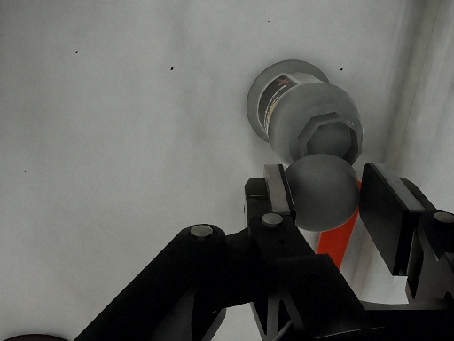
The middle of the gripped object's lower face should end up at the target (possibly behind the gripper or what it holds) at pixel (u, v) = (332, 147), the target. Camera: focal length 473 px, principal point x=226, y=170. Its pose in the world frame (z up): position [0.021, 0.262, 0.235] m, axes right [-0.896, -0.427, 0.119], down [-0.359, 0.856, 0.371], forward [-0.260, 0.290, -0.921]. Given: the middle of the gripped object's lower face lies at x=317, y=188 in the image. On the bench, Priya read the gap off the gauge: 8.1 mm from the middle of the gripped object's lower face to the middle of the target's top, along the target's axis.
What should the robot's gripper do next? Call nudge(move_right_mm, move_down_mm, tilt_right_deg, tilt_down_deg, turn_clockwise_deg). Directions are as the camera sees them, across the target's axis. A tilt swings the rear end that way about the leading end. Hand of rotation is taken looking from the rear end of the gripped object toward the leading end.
nudge(7.5, -12.9, 6, -10, 0)

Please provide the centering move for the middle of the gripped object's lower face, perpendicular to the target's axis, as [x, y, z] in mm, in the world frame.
[-1.2, -14.9, 0.0]

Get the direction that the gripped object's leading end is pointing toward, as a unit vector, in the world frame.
[-0.01, -0.21, -0.98]

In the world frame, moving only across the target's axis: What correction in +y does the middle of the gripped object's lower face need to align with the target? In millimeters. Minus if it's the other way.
-14.9
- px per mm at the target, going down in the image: 2.5
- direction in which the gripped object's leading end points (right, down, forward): [-0.02, -0.54, 0.84]
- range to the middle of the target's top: 18.2 cm
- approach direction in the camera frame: [-0.12, -0.37, 0.92]
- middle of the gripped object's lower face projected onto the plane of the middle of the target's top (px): x=311, y=180
